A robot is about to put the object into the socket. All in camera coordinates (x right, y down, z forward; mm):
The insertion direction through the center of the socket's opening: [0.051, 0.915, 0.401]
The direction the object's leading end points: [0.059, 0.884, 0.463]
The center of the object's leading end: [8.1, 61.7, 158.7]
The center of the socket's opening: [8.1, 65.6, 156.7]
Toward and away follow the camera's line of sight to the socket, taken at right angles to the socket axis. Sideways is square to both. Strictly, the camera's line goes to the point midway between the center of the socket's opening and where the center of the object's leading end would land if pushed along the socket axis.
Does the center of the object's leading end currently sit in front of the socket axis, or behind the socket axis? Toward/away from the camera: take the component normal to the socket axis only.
Behind
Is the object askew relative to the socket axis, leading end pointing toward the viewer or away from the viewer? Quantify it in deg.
4° away
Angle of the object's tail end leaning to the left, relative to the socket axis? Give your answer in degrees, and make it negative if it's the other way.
0
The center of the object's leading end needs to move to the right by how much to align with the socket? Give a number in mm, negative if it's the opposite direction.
-0.1
